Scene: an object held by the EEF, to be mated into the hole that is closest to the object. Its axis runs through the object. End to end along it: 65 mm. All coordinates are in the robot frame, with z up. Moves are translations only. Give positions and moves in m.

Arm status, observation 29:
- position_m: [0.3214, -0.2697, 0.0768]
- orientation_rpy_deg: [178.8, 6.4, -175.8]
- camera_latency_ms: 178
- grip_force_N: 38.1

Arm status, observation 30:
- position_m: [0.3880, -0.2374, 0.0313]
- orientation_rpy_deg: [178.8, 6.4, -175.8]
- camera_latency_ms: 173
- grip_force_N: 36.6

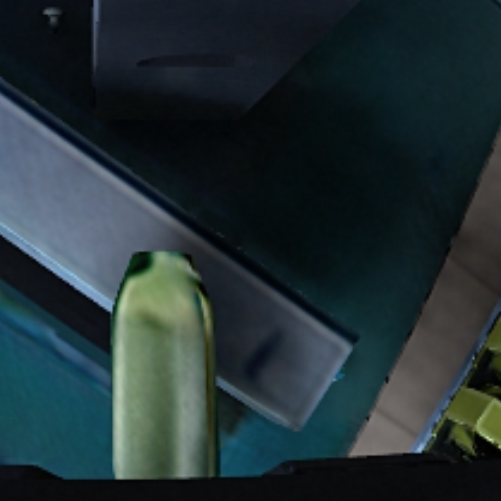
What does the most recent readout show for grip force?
36.6 N

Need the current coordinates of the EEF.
[0.3880, -0.2374, 0.0313]
